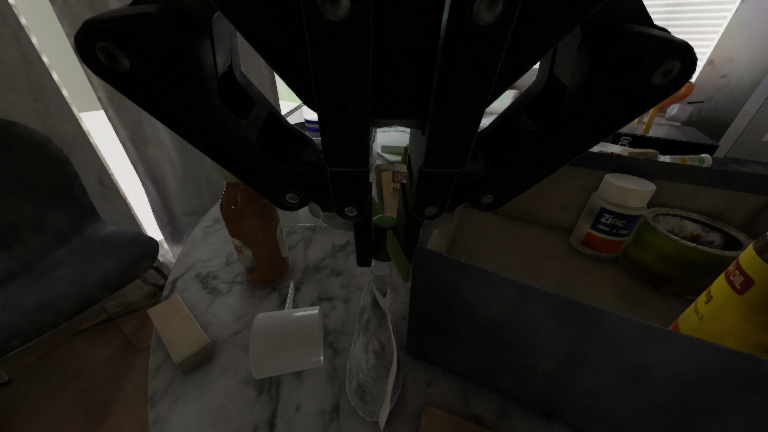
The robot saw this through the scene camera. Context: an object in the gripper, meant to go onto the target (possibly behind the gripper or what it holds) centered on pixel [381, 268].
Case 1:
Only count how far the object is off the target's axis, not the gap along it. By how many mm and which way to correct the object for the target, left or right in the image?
1.6 mm left
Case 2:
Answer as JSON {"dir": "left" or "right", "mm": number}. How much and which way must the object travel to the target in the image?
{"dir": "left", "mm": 1.6}
